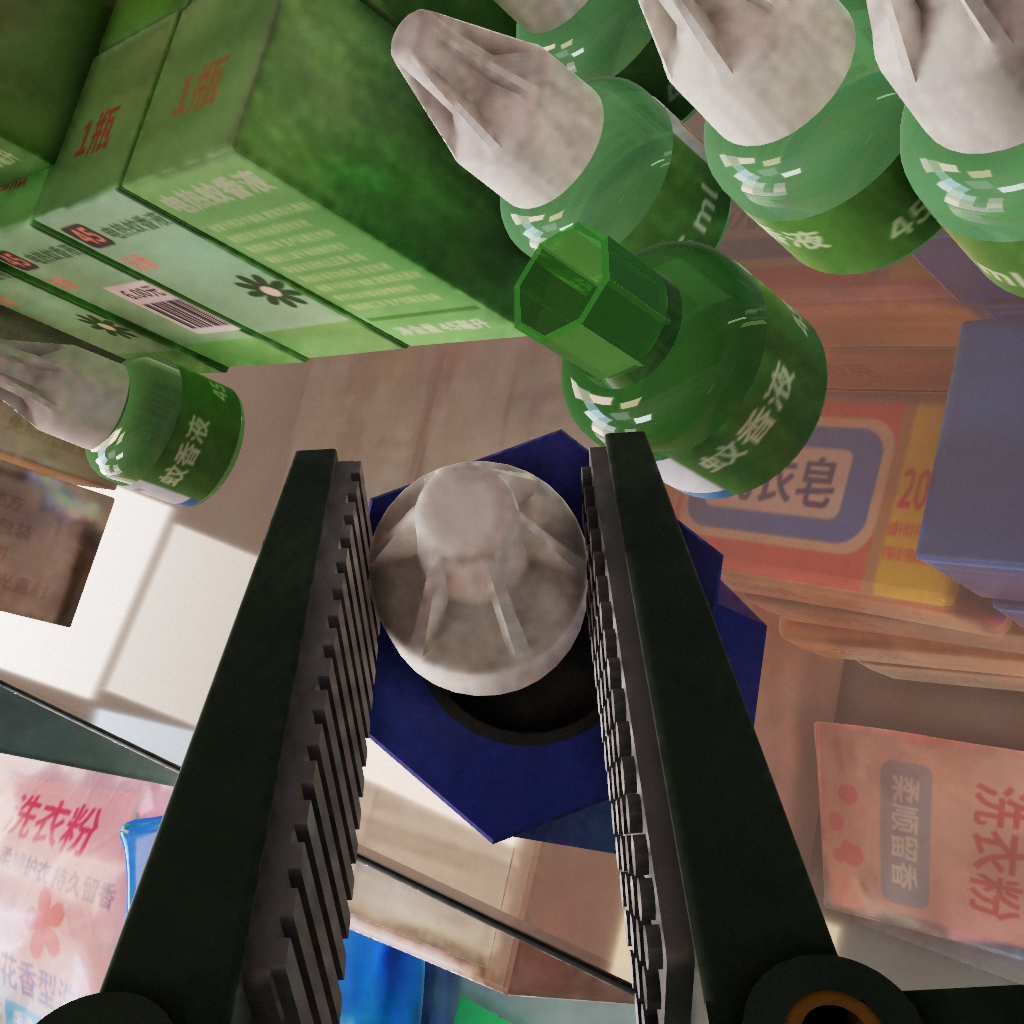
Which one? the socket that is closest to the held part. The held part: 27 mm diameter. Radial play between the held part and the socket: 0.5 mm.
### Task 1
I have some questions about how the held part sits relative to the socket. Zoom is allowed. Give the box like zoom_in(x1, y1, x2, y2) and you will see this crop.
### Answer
zoom_in(200, 430, 710, 940)
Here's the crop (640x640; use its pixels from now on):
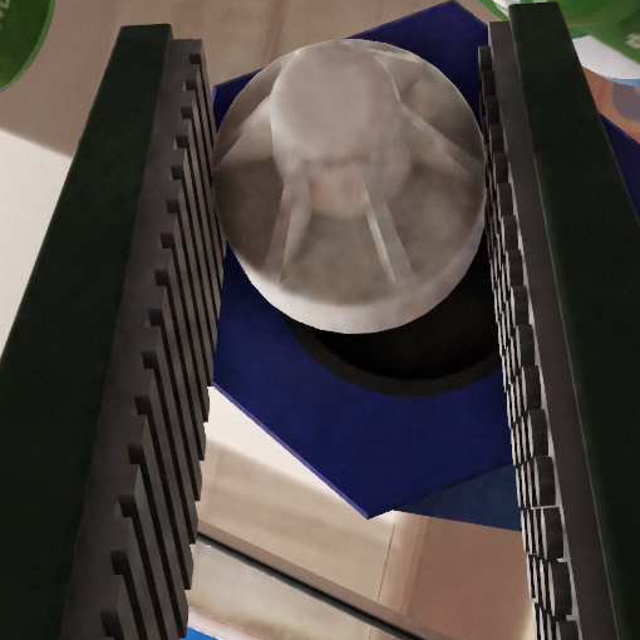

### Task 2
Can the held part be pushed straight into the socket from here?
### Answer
No. Swing the held part's back end 3 degrees down in the image, pivoting on its leading end. Shift the held part 5.8 mm right and 3.8 mm down in the image. Then slide it straight in.
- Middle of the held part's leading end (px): [356, 204]
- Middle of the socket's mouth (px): [412, 247]
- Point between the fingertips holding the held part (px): [347, 133]
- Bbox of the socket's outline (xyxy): [282, 121, 542, 379]
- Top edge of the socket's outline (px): [411, 120]
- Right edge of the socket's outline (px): [542, 247]
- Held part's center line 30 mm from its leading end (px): [339, 129]
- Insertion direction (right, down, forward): [0.02, 0.23, 0.97]
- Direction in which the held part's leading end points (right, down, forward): [0.02, 0.28, 0.96]

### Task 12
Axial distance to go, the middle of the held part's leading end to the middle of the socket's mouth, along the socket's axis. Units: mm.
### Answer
Unclear when looking along the axis: probably 1 to 18 mm. A look from the side would settle it.
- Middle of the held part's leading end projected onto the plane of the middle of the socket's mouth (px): [358, 213]
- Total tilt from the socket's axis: 3 degrees
